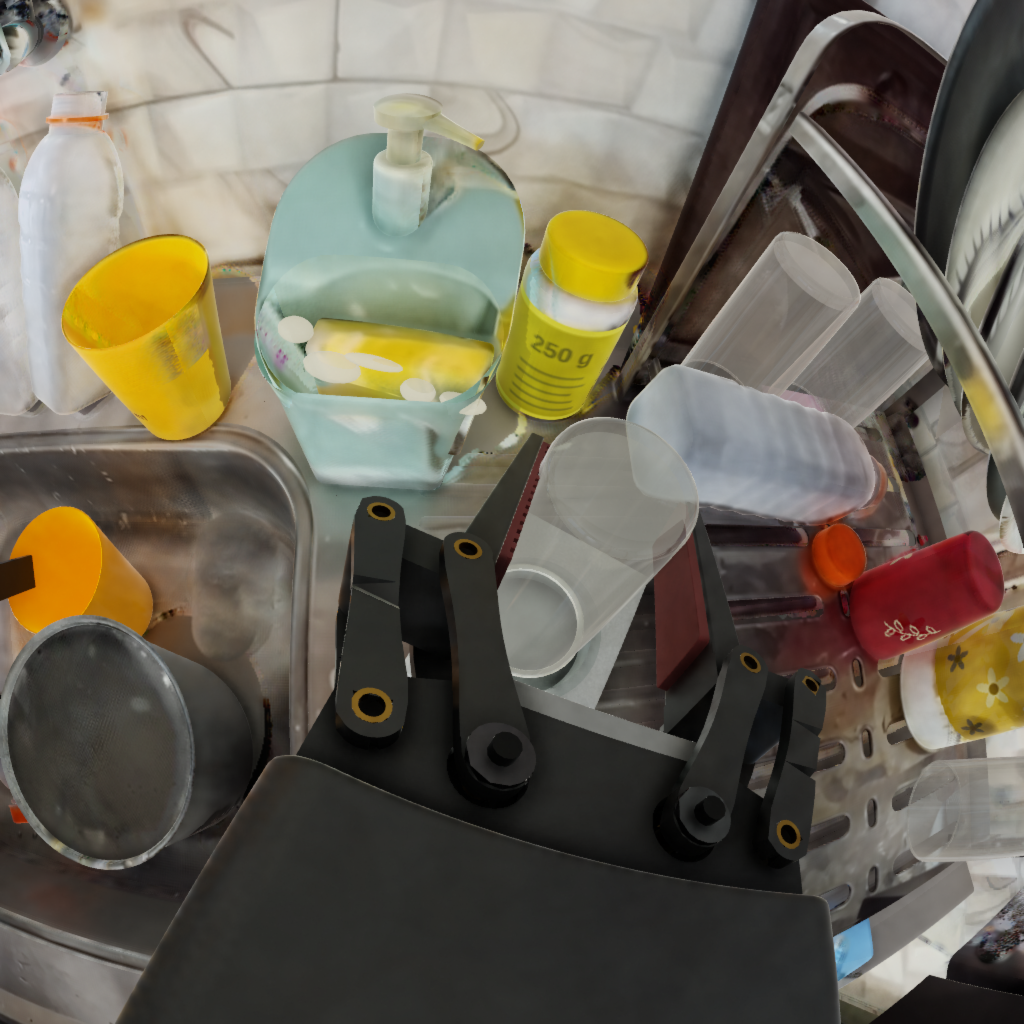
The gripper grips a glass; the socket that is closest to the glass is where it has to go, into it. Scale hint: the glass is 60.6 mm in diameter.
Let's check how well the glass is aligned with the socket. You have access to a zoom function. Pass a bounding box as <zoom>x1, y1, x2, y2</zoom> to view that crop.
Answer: <zoom>380, 460, 710, 790</zoom>
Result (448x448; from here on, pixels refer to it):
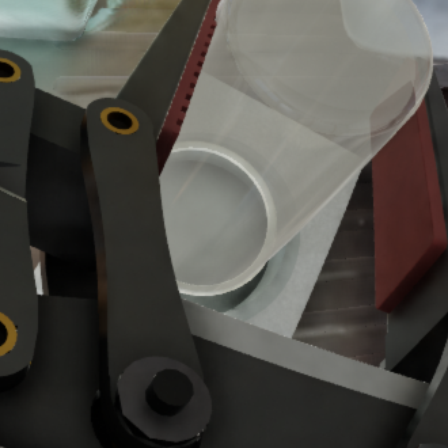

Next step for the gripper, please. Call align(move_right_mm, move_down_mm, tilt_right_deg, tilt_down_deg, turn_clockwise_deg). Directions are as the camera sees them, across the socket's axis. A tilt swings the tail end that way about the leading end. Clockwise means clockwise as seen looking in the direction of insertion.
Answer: align(3.5, 3.0, -1, 6, 0)

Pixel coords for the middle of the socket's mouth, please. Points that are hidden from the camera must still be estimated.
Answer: (204, 228)

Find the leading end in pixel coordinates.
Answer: (197, 217)

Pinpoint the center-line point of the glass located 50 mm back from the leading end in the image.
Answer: (236, 165)

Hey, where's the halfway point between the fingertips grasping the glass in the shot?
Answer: (304, 49)

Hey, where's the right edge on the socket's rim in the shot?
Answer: (286, 230)

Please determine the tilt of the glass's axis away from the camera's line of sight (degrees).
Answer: 23°

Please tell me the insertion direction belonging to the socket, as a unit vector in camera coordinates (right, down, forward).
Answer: [-0.19, 0.40, 0.89]

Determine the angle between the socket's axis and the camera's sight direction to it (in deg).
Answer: 17°

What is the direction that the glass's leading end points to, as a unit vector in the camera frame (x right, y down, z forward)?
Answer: [-0.21, 0.50, 0.84]

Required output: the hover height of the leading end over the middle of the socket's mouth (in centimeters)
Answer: 0.49 cm

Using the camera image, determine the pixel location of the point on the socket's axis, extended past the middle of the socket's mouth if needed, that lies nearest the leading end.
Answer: (207, 225)

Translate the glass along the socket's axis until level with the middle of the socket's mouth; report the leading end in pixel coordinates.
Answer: (195, 220)
